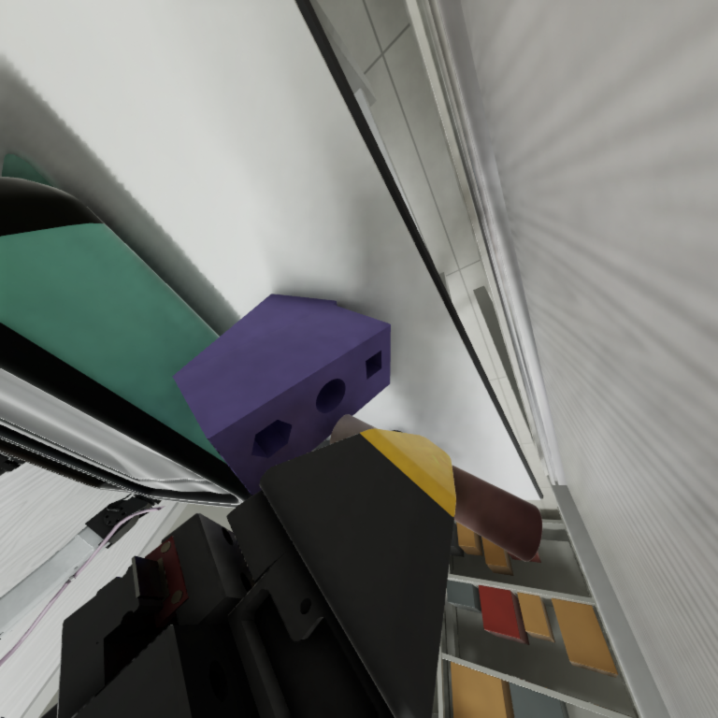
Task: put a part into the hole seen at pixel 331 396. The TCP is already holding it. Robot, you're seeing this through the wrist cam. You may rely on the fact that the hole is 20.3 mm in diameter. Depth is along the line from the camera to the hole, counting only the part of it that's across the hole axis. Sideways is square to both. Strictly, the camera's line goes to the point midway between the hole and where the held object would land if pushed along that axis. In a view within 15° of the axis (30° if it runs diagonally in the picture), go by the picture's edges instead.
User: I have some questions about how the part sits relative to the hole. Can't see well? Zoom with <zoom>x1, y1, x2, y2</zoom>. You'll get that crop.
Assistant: <zoom>260, 310, 420, 470</zoom>
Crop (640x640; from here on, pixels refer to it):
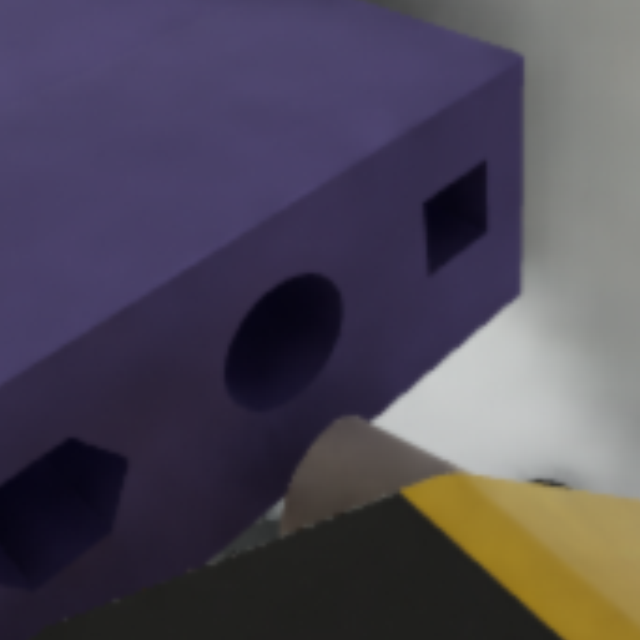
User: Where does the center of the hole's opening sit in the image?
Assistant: [286, 343]
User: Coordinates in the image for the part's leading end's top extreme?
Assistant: [354, 415]
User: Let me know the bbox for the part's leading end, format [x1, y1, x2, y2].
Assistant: [275, 413, 359, 551]
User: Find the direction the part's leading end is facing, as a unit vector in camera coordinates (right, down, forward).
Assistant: [-0.85, -0.31, 0.42]
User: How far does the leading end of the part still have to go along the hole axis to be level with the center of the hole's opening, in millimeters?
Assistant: 9.0 mm
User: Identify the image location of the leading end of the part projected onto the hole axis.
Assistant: [332, 375]
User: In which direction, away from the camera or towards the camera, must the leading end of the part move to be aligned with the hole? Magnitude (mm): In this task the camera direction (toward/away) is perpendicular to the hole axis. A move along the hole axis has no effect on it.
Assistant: 12.9 mm towards
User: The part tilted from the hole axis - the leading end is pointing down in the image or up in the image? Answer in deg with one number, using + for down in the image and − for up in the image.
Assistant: 10
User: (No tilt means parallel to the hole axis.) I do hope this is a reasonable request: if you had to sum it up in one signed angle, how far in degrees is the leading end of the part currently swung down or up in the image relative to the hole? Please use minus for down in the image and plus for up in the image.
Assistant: -10°
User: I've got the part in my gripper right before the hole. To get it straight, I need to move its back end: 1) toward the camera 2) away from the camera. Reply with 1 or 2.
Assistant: 1
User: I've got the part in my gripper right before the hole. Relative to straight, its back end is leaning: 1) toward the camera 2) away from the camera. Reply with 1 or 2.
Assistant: 2
